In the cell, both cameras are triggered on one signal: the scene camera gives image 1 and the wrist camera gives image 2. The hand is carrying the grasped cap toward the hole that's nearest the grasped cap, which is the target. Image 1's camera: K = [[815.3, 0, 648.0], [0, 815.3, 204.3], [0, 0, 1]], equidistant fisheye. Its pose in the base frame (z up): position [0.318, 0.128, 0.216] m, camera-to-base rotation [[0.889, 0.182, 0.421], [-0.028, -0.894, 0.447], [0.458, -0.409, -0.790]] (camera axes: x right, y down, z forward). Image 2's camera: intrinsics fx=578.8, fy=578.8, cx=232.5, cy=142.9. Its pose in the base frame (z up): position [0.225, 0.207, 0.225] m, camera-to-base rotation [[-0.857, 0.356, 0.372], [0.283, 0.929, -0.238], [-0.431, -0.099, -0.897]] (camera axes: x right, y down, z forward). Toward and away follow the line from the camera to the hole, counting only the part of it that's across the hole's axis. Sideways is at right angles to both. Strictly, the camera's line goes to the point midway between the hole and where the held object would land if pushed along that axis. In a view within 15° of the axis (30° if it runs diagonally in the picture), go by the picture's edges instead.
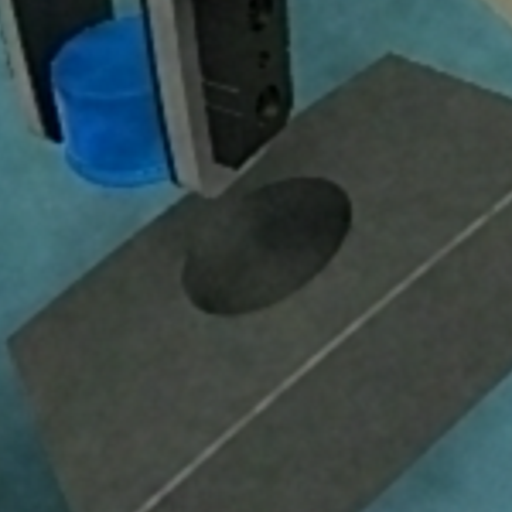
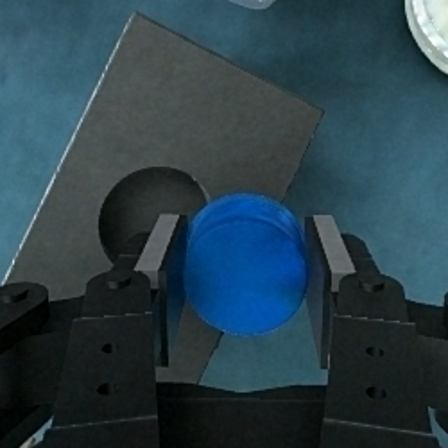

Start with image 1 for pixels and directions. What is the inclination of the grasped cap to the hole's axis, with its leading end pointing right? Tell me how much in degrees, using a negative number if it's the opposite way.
-16

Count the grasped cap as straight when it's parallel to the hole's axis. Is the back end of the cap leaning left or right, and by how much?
Right, 16°

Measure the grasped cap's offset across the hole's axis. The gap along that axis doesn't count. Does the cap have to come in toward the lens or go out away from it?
in

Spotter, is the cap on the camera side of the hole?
No

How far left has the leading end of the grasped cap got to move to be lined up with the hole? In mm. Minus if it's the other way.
-8.4

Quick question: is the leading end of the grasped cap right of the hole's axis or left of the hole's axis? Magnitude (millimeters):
left, 8.4 mm
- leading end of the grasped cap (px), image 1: [148, 135]
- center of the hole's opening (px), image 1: [264, 240]
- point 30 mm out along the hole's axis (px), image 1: [185, 100]
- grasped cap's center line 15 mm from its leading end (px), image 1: [134, 60]
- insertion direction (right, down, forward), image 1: [0.15, 0.74, 0.65]
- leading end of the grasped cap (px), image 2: [245, 250]
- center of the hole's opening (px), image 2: [158, 225]
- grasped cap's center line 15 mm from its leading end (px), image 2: [245, 276]
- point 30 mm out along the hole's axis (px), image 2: [174, 251]
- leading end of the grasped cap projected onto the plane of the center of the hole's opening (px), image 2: [227, 232]
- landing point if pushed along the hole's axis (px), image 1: [198, 220]

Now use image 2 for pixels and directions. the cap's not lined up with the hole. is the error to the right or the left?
to the right

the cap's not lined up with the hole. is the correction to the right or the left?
to the left
